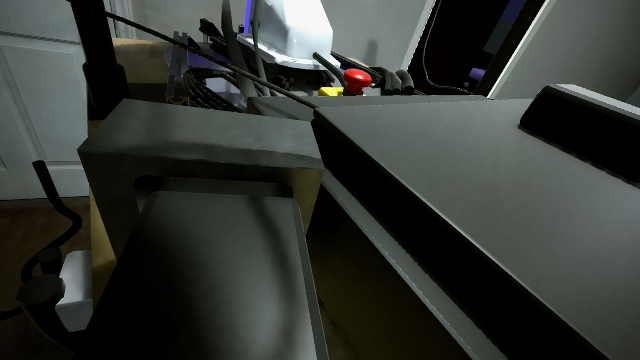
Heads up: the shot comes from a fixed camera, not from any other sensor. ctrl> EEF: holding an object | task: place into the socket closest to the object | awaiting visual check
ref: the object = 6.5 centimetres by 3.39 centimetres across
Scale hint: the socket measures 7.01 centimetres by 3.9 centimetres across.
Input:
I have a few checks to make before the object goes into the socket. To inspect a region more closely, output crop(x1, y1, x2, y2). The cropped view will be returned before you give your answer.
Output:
crop(80, 50, 390, 360)
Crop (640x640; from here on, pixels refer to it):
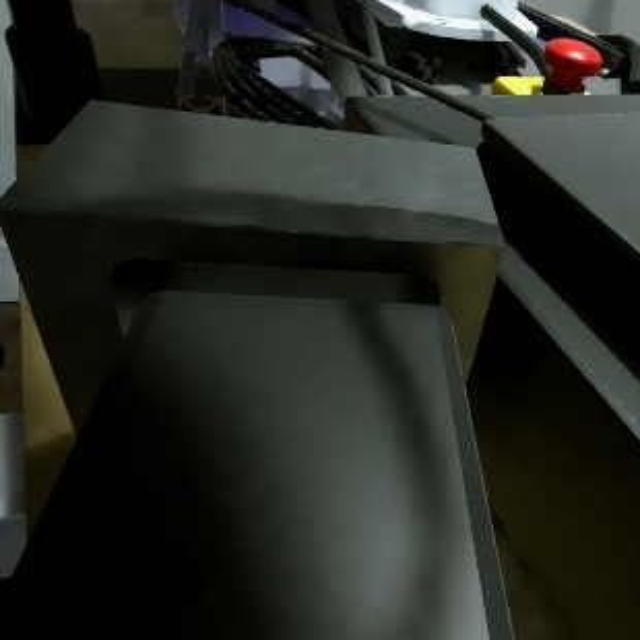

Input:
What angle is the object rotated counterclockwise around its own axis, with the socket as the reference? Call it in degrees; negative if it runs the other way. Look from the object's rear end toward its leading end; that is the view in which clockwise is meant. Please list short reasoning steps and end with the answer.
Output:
Across its leading end, its midline runs from [156, 340] to [436, 349]
Matched to the socket, that would run from [157, 342] to [436, 348]
So it's rolled about 1° clockwise
Answer: -1
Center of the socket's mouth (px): [287, 331]
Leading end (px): [305, 345]
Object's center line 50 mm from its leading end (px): [284, 556]
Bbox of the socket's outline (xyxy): [104, 256, 445, 385]
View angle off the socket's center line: 45°
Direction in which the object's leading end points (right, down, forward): [-0.19, -0.59, 0.78]
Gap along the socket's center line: 5.0 mm
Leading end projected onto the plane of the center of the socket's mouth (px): [307, 330]
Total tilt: 3°
